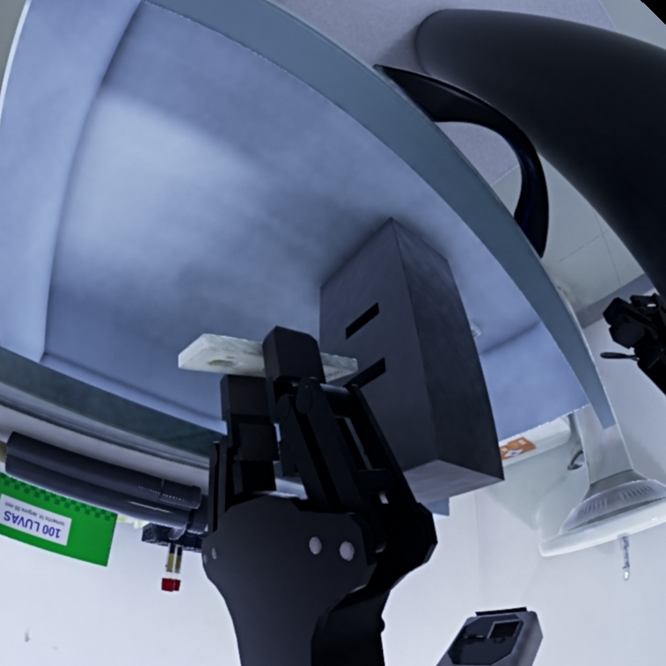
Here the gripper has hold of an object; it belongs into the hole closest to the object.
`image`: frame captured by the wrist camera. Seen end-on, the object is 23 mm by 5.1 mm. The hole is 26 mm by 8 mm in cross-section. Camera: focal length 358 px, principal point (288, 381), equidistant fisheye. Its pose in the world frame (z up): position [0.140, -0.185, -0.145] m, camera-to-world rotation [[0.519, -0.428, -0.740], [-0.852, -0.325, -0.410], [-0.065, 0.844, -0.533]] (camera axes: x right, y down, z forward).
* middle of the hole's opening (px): (365, 377)
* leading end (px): (339, 372)
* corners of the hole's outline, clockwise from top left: (347, 381), (384, 356), (386, 371), (347, 396)
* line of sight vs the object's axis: 45 degrees
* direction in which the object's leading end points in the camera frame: [0.79, 0.08, 0.60]
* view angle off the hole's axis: 55 degrees
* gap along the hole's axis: 0.014 m
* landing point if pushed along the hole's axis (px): (364, 382)
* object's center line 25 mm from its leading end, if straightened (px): (290, 351)

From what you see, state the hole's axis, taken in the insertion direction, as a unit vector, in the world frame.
[0.00, -1.00, 0.00]

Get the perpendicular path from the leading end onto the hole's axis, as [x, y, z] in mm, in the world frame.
[1.1, 0.0, -2.5]

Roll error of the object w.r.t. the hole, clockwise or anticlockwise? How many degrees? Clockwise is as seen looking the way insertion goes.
11 degrees clockwise

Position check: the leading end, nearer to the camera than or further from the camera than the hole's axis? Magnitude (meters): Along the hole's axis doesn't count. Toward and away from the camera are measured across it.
0.001 m nearer

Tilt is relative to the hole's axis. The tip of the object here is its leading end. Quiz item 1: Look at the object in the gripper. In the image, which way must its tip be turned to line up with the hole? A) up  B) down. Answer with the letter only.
B

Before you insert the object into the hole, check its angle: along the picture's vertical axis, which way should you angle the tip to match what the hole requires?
Down

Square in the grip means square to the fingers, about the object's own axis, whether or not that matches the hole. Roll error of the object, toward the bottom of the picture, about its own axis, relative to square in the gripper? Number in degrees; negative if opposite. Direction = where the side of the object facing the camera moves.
11

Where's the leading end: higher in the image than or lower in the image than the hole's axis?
lower

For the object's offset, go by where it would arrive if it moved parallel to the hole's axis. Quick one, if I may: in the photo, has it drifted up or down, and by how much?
Down, 3 mm

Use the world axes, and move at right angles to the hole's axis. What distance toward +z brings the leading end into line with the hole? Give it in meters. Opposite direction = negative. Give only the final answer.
-0.003

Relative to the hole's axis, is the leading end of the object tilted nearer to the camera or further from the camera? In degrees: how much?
15 degrees further

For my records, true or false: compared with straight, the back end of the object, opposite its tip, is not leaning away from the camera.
True
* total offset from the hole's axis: 0.003 m
